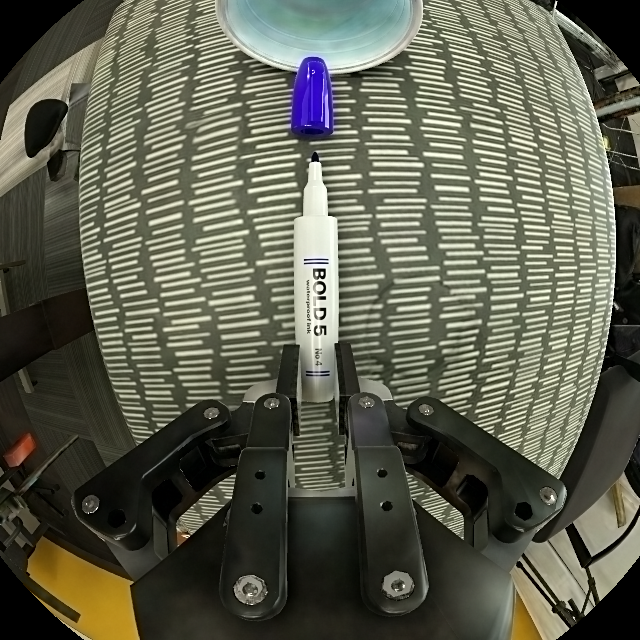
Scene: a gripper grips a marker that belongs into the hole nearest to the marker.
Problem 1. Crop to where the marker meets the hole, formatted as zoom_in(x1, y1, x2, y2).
zoom_in(250, 90, 360, 200)
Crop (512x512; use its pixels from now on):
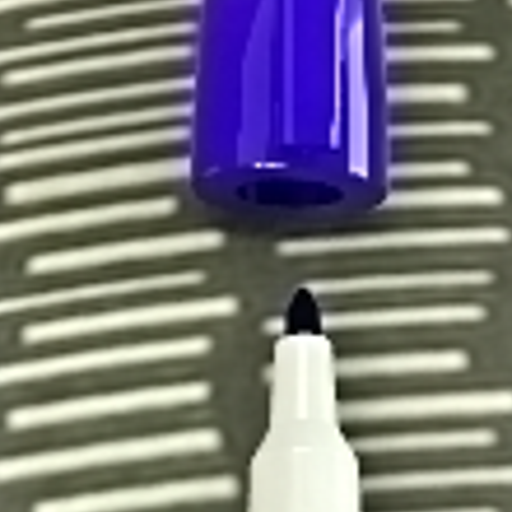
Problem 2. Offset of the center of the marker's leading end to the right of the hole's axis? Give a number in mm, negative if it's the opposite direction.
+1.5
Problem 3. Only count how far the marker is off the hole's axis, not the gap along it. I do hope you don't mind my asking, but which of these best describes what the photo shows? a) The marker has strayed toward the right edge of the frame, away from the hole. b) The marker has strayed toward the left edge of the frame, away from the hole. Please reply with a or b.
a
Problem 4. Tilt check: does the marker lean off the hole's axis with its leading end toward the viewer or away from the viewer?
away
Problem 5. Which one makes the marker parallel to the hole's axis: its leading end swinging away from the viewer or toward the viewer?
toward
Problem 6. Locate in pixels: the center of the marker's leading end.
(302,286)
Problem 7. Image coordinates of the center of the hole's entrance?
(289,192)
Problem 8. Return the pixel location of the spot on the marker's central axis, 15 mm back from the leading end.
(303,401)
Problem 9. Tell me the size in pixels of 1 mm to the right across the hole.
8.8
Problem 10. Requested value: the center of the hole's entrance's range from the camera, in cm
15.6 cm
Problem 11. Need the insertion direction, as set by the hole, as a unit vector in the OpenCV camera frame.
[0.00, -0.96, -0.29]
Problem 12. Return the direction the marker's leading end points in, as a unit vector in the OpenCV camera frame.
[-0.01, -1.00, -0.06]
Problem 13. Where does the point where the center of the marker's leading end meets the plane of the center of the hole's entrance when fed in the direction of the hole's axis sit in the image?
(303,182)
